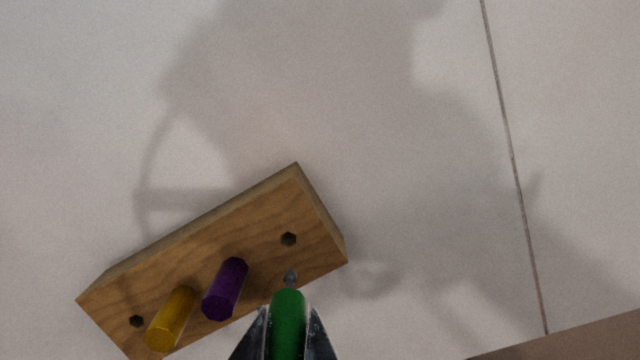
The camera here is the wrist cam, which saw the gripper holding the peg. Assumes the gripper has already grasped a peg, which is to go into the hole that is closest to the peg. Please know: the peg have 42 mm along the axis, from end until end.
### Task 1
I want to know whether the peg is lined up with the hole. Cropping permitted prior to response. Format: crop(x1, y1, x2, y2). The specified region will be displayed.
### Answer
crop(230, 210, 360, 340)
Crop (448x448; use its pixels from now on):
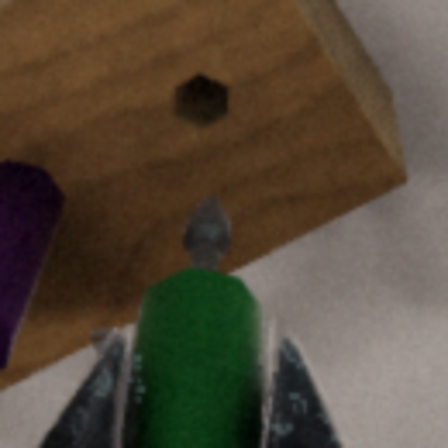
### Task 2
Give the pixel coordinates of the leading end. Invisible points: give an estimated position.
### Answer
[210, 200]
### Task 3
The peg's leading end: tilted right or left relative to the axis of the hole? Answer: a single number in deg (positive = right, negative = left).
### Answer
-1
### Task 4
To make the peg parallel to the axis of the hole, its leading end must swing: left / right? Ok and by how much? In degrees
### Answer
1° right
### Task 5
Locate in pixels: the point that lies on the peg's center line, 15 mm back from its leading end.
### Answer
[200, 307]
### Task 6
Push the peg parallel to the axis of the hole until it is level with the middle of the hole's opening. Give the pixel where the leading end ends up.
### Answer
[221, 106]
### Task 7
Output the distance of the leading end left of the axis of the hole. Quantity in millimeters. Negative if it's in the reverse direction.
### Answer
-2.4
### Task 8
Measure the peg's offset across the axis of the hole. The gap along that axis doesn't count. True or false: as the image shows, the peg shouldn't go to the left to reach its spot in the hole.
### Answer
False
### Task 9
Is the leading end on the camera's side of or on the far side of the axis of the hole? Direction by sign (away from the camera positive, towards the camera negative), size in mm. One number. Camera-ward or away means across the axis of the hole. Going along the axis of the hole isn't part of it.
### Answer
+0.3
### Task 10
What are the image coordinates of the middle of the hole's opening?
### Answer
[201, 101]
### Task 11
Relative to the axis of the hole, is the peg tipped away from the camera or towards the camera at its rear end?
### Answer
Away
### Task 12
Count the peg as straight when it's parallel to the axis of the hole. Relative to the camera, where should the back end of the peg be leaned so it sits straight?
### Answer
Toward the camera
